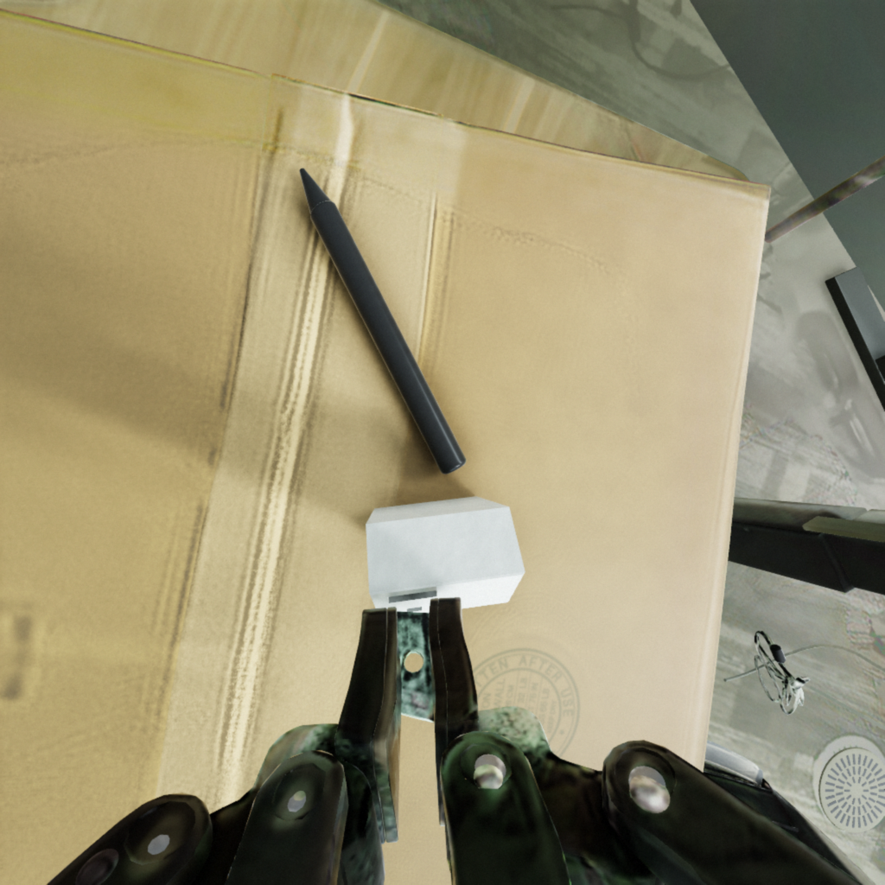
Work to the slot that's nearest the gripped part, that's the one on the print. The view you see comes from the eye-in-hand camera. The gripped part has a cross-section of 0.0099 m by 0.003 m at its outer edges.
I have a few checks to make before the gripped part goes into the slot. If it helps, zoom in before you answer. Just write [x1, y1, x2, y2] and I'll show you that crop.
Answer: [280, 540, 490, 750]
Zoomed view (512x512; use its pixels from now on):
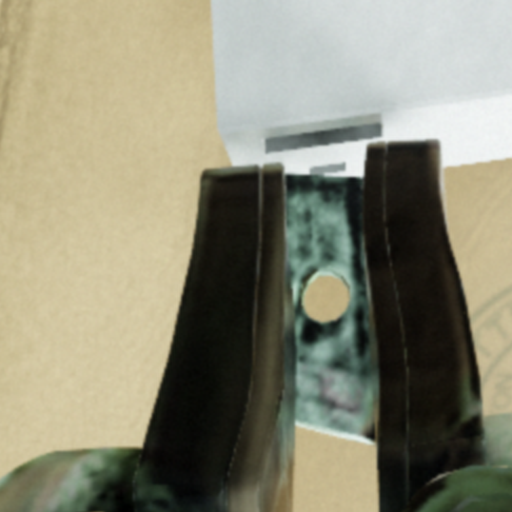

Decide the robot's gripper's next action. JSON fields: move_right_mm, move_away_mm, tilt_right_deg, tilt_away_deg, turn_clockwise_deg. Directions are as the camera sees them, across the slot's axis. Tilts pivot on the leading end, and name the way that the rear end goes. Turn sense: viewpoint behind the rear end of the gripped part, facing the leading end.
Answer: {"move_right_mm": 0.5, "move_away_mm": -1.8, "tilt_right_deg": 4, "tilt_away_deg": 5, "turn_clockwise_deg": 1}

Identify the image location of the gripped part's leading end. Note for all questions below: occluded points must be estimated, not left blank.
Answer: [322, 171]

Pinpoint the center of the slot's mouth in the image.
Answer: [323, 138]

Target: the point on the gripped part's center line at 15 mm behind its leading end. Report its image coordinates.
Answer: [327, 325]

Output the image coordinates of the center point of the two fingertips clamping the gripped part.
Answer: [321, 230]

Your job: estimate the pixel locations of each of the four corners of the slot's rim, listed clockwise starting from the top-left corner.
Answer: [260, 138], [383, 122], [382, 137], [265, 153]

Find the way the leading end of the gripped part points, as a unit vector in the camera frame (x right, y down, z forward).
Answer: [-0.08, -0.78, 0.62]

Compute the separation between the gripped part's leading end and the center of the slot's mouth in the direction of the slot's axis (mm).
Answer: 3 mm

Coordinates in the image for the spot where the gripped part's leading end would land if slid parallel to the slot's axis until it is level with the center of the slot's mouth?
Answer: [319, 143]

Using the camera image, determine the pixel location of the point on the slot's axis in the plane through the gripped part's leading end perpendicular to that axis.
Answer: [326, 167]
